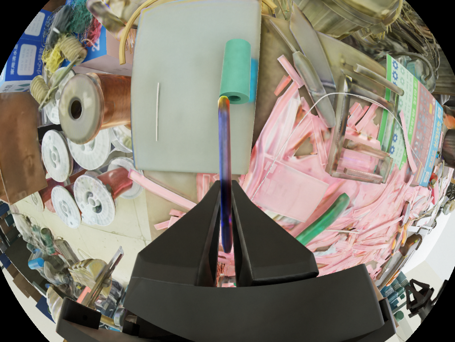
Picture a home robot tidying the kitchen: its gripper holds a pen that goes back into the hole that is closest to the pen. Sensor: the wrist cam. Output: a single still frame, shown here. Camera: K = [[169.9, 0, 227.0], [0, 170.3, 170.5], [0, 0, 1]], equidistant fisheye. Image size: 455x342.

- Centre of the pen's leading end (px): (223, 97)
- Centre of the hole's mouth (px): (234, 98)
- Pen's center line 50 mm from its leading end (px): (225, 165)
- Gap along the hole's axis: 0.9 mm
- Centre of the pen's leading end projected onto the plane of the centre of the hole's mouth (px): (223, 96)
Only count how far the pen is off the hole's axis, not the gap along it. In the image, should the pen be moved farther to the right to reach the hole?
Yes
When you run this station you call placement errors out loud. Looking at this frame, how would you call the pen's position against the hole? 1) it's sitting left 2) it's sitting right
1
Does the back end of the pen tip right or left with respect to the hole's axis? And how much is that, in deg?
Right, 6°
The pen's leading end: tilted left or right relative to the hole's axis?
Left
